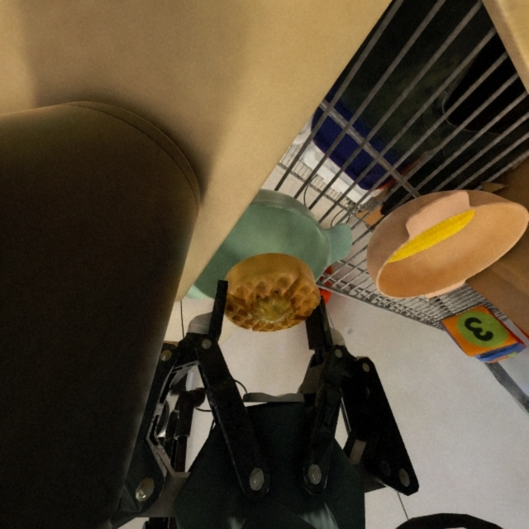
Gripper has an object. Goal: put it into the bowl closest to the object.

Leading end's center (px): [269, 285]
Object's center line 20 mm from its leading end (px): [271, 306]
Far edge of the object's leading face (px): [271, 311]
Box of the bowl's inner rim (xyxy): [186, 206, 327, 305]
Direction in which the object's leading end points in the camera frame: [-0.09, -0.66, 0.75]
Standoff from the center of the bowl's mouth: 12.5 mm
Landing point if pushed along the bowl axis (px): [267, 274]
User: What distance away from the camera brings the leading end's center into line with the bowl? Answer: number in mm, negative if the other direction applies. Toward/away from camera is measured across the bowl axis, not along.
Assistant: -8.1
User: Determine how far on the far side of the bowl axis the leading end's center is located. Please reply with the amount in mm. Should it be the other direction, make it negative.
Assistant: 8.1
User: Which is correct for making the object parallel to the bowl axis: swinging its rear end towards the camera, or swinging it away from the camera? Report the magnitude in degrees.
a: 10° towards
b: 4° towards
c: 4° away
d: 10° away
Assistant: c
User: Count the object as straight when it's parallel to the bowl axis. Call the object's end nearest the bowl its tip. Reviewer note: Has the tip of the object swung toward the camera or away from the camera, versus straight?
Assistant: The tip has swung 4° away from the camera.
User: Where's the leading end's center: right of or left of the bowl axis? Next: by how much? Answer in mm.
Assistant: Right, 6.7 mm
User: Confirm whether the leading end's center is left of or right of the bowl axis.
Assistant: Right
